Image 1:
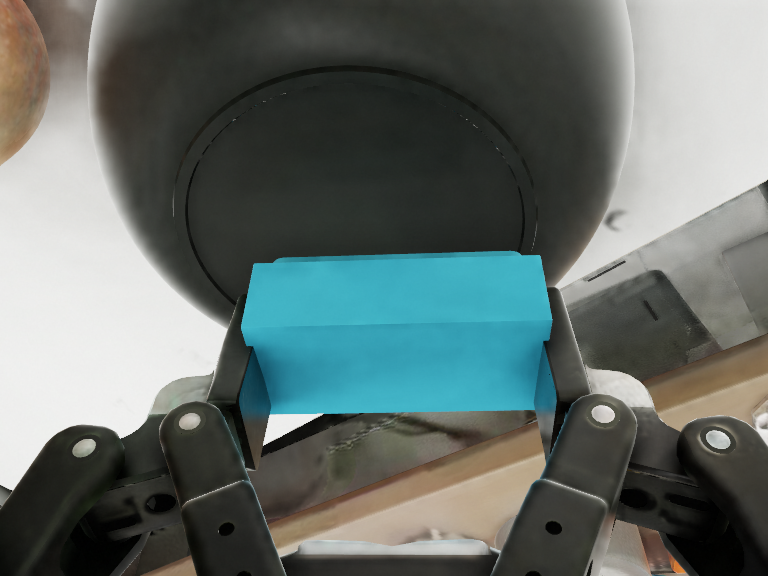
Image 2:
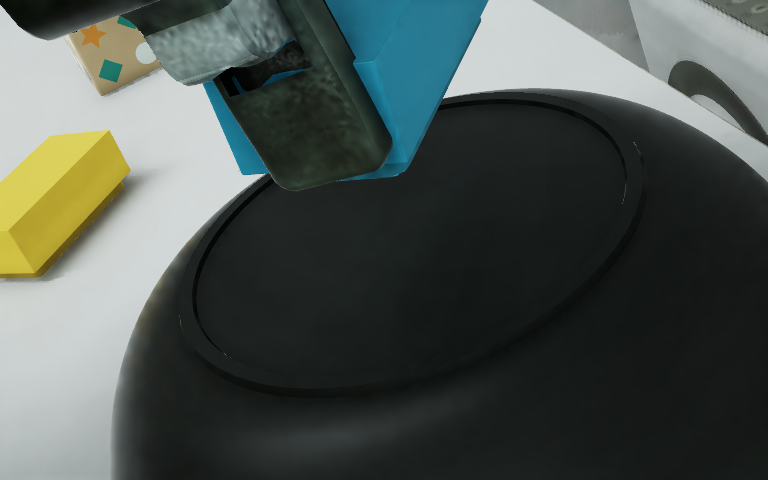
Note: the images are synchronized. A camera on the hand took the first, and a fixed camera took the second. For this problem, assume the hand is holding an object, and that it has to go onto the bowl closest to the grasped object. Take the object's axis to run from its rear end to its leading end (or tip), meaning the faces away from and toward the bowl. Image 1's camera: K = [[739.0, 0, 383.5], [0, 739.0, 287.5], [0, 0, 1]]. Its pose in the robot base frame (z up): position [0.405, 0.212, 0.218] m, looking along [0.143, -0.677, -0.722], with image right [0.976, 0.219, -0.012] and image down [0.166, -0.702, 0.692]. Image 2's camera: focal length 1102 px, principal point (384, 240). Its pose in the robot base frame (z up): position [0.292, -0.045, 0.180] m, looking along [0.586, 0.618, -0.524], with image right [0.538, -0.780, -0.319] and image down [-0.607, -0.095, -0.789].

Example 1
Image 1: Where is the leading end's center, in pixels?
(398, 292)
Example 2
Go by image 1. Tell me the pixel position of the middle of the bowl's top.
(355, 234)
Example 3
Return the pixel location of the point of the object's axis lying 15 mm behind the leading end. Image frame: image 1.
(398, 340)
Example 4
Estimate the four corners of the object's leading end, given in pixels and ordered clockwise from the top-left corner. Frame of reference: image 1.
(269, 256), (524, 249), (516, 325), (287, 331)
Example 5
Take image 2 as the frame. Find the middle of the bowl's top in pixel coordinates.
(402, 222)
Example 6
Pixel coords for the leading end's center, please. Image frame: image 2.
(385, 95)
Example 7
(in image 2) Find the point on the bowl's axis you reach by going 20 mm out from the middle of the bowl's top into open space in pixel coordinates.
(369, 137)
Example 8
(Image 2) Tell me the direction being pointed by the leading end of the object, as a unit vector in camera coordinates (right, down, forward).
[0.29, 0.79, 0.55]
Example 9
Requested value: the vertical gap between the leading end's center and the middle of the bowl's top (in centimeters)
2.2
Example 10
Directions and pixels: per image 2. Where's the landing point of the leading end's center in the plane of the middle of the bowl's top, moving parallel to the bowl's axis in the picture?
(420, 189)
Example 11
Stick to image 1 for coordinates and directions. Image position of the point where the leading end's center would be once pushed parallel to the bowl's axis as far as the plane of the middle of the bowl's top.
(398, 233)
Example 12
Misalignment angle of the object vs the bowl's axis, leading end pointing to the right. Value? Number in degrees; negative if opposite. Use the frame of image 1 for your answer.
0
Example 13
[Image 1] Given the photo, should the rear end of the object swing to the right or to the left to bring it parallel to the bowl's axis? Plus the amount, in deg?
0 degrees
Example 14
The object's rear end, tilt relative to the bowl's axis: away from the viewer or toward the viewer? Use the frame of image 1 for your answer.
away
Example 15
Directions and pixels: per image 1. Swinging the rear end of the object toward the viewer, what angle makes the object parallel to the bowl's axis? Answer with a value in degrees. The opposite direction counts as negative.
2
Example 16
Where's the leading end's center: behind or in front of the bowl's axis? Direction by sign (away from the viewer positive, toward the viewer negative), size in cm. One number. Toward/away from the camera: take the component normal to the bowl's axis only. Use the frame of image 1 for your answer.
-0.1
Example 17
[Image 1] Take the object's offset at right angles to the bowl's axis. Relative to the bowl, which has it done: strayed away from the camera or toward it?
toward
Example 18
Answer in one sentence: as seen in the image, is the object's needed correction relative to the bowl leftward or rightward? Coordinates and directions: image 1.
Its needed correction is leftward.
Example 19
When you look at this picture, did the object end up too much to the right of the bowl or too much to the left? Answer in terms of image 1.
right
